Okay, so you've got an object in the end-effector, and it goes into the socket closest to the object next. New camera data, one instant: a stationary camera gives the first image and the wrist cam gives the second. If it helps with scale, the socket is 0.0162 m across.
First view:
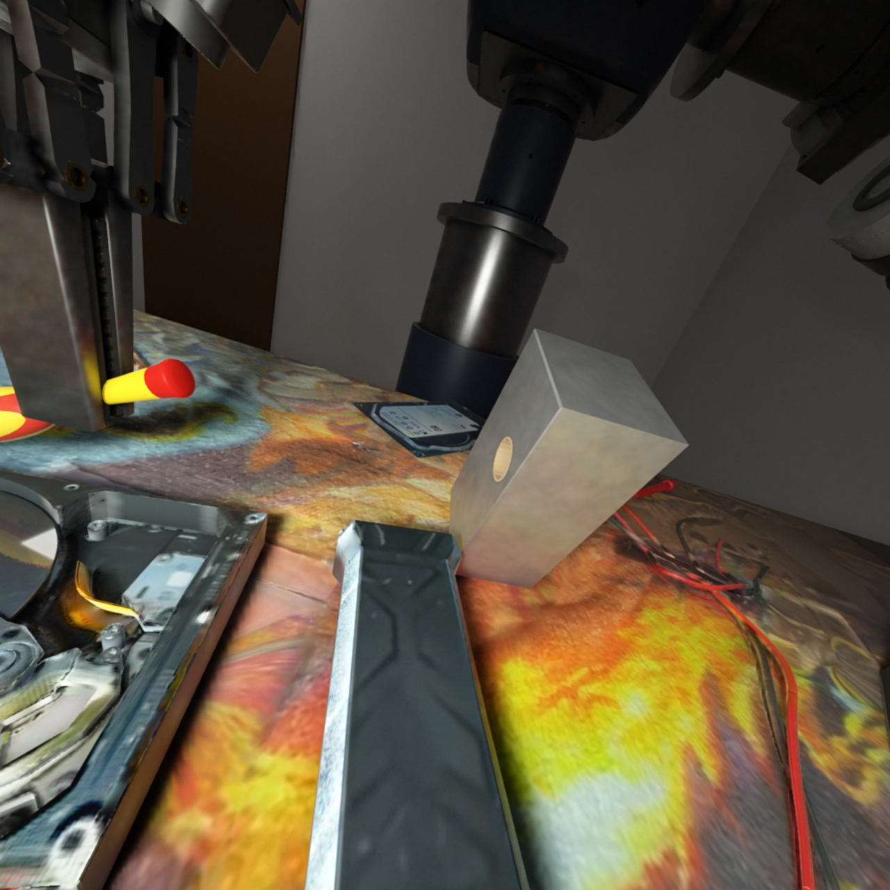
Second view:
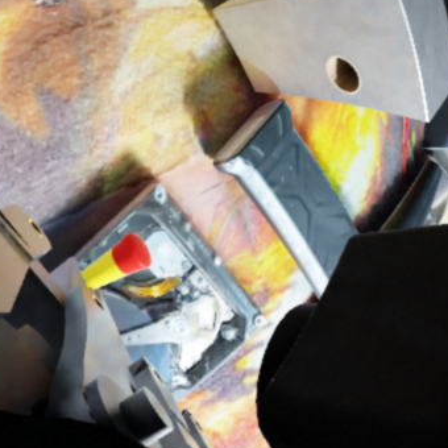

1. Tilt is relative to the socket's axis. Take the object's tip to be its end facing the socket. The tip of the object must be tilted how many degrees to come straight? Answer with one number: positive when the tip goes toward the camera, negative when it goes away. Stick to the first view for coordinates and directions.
-13°

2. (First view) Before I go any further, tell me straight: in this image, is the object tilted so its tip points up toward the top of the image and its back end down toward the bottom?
Yes

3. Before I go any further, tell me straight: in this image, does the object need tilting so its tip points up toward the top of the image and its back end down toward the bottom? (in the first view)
No

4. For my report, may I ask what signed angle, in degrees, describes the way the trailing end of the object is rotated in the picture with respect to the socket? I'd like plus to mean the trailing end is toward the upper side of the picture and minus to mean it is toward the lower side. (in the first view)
-25°
